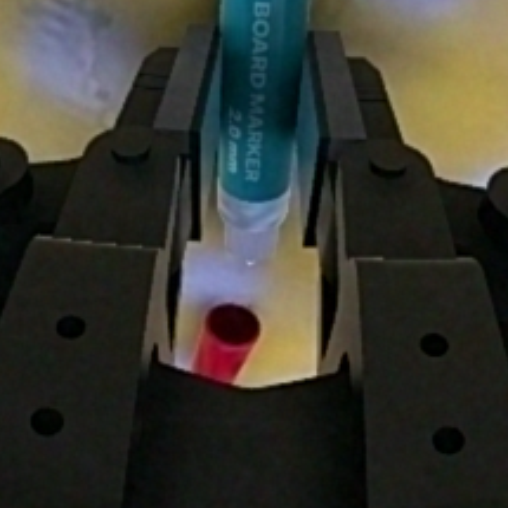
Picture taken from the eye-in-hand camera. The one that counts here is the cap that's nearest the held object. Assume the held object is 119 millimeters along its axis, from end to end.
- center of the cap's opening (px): [233, 324]
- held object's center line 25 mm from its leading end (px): [253, 187]
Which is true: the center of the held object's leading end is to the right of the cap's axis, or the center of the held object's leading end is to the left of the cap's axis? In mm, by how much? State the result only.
1.8 mm left
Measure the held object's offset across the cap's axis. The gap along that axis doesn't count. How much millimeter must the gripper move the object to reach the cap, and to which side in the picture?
1.8 mm to the right
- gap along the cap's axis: 31.6 mm
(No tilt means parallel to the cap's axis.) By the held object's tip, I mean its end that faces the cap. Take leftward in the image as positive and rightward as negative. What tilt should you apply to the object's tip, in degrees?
10°
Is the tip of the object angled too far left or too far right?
Too far right
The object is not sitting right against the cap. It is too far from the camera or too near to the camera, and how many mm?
Too near to the camera, by 3.1 mm.
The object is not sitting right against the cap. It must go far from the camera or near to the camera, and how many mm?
Far from the camera, by 3.1 mm.
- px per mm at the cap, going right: 3.6
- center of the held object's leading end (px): [249, 262]
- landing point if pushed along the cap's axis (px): [224, 330]
